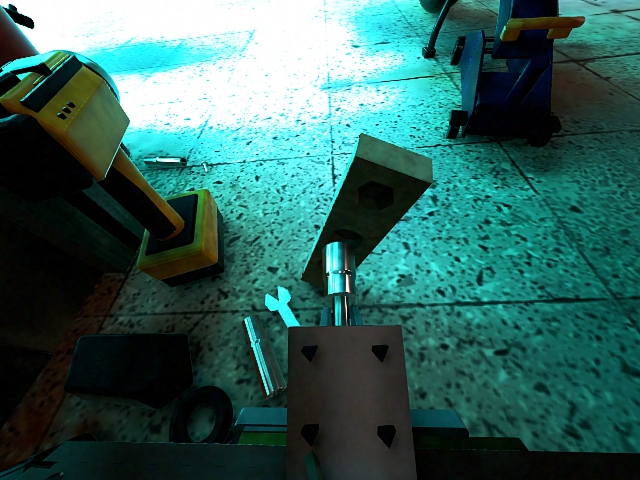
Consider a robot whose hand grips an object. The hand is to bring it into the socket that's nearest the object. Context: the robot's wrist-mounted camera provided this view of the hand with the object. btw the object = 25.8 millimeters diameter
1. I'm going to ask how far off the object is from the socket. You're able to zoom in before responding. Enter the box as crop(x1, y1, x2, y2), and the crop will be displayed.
crop(260, 170, 430, 340)
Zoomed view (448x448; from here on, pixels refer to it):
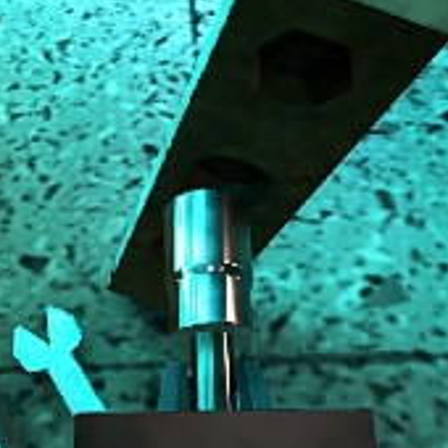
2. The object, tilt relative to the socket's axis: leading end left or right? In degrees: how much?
14 degrees left
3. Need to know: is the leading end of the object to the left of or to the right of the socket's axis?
left
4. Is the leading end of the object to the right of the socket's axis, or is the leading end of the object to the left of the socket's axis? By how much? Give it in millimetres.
5 mm left
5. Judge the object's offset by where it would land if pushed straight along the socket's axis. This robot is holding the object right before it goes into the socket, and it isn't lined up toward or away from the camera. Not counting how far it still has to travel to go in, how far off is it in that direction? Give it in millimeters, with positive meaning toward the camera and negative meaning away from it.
-2 mm
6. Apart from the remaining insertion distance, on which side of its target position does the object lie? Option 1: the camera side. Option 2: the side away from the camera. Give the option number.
2
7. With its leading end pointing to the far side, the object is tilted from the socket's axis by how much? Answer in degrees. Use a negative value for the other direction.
2
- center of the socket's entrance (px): [228, 183]
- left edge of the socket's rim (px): [185, 174]
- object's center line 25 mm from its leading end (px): [209, 283]
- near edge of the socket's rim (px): [235, 157]
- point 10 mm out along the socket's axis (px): [223, 209]
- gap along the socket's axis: 11 mm
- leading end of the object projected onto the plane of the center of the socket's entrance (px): [212, 183]
